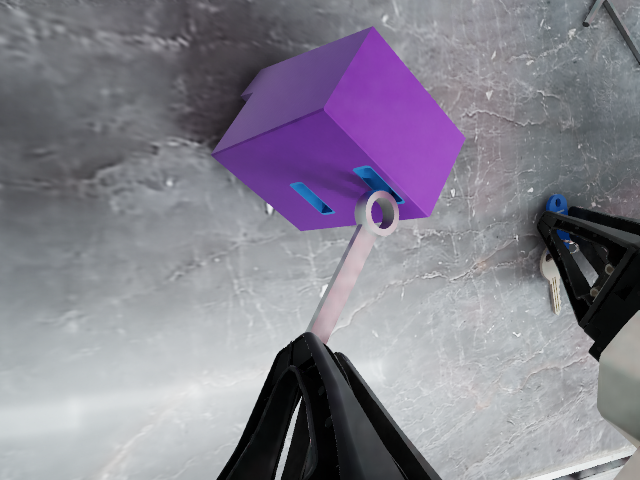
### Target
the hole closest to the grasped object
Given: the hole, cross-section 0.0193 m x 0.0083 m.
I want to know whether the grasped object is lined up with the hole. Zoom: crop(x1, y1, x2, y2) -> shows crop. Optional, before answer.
crop(260, 130, 510, 380)
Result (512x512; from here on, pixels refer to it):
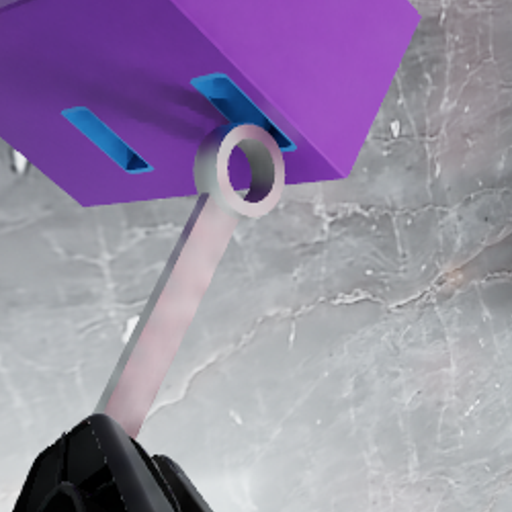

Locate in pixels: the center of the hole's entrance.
[243, 114]

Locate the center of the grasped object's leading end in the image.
[258, 133]

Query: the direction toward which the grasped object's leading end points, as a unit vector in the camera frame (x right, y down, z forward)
[0.43, -0.83, 0.37]

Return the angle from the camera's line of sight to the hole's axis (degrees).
60°

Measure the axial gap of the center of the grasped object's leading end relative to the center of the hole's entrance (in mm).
0.7 mm

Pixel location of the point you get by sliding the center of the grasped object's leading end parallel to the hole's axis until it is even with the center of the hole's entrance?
[259, 130]

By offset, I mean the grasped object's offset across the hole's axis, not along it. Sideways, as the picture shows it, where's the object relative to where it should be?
Too far right

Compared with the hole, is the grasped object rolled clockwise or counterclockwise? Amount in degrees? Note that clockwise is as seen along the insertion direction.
0°

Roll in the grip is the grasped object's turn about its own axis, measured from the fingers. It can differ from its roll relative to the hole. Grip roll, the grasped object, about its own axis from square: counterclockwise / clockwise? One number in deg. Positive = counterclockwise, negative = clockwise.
-1

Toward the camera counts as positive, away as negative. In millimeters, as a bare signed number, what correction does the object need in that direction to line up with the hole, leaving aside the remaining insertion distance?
2.2

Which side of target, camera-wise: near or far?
Far.
